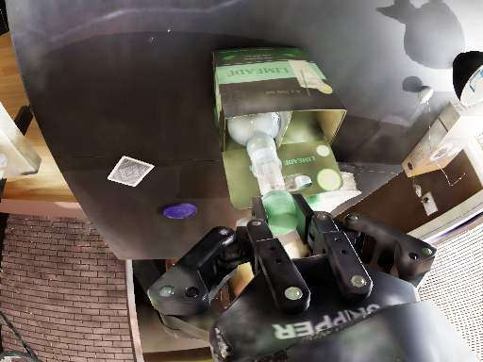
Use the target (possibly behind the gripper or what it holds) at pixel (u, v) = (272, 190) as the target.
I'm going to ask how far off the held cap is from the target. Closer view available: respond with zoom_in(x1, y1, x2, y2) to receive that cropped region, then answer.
zoom_in(230, 160, 330, 260)
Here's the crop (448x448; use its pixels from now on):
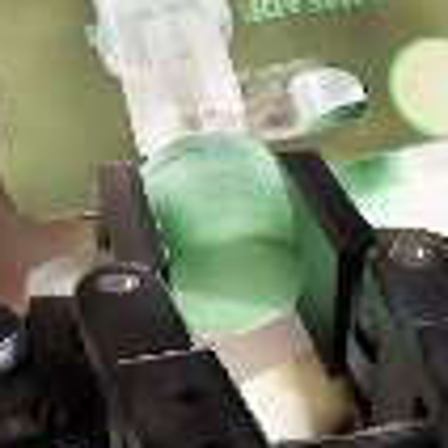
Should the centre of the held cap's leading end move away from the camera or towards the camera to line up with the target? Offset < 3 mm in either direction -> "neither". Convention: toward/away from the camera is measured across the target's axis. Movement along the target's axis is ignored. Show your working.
Leading end at (204, 186), target at (191, 133)
Gap along the axis ≈ 10.8 mm
Pushed straight on, it lands at (189, 130)
Its miss has a component of 4.1 px towards the camera
Scale that way ≈ 2.36 px/mm
Offset = 4.1 / 2.36 = 1.7 mm
Answer: neither
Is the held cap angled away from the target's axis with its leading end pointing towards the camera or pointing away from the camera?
away
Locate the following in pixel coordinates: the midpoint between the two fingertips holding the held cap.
(205, 210)
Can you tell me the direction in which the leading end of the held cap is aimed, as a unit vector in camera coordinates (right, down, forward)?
[-0.07, -0.64, 0.77]
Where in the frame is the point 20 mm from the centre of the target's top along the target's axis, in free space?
(219, 240)
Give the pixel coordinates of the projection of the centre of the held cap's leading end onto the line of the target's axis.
(206, 190)
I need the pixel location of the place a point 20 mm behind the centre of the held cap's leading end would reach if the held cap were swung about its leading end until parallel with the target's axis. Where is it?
(233, 298)
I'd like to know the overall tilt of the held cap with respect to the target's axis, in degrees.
23 degrees
